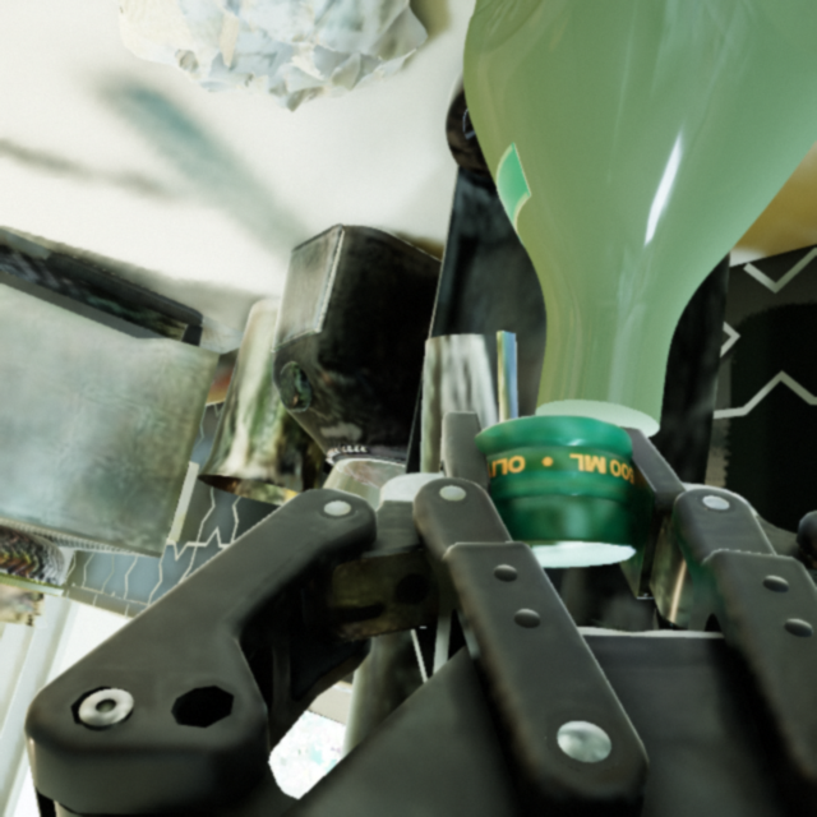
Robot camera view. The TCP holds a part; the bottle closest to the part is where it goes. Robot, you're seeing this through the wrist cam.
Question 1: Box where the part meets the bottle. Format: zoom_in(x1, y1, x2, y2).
zoom_in(400, 270, 750, 620)
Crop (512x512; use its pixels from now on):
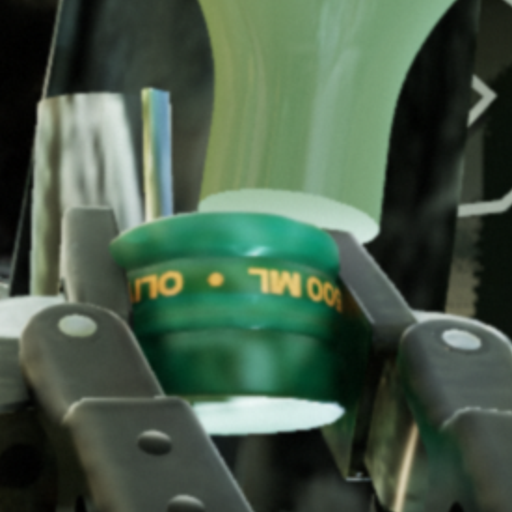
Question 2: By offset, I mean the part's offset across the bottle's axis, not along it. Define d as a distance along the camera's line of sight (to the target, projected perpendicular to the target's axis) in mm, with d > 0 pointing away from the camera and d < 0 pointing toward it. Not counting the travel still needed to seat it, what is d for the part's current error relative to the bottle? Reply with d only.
-7
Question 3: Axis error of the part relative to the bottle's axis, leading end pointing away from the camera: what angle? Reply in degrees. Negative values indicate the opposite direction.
1.7
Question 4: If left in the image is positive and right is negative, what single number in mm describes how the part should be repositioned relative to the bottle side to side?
-9 mm
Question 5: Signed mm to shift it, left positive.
-9 mm
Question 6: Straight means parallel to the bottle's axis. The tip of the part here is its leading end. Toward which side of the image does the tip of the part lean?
Left
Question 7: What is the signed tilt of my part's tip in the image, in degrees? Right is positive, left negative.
-10.1°
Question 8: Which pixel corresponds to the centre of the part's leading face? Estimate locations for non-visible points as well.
[219, 245]
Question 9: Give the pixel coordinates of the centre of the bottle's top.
[286, 220]
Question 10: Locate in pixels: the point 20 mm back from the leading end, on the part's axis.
[224, 392]
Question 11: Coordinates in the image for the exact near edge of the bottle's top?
[293, 191]
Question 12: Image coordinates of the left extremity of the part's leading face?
[105, 248]
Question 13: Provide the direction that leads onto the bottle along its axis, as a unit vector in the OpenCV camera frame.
[0.20, -0.94, 0.29]
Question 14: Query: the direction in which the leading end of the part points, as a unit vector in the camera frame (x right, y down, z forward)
[0.03, -0.94, 0.35]
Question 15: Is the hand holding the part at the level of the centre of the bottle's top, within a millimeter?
no
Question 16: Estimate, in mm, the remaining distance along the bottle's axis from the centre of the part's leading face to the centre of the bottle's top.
7 mm
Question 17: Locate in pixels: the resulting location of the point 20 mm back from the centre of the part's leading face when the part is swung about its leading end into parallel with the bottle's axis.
[197, 390]
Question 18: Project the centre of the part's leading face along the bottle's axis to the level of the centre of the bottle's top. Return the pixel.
[227, 196]
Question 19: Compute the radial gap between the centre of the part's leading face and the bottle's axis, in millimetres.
11 mm
